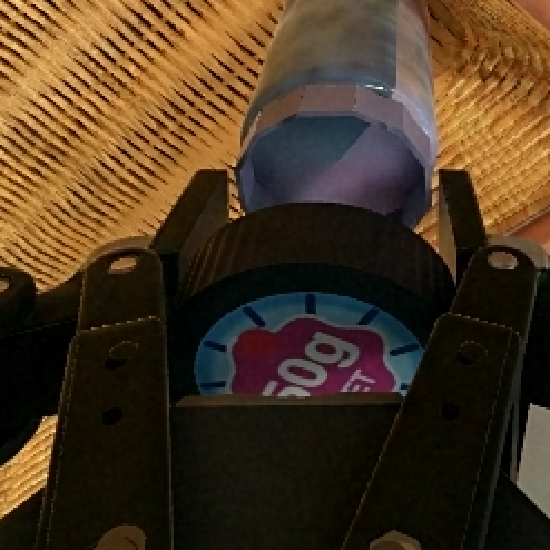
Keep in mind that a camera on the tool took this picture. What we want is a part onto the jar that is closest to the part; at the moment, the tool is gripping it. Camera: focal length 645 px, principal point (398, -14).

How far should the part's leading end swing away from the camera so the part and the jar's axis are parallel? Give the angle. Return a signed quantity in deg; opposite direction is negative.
-4
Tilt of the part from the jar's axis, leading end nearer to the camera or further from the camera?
Further
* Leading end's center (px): (319, 308)
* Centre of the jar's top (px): (334, 189)
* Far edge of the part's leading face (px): (307, 398)
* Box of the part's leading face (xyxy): [179, 200, 457, 398]
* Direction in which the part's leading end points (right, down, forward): [-0.01, -0.40, 0.92]
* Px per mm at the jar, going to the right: 4.4
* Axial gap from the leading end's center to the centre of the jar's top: 29.6 mm
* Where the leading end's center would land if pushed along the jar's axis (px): (335, 191)
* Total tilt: 4°
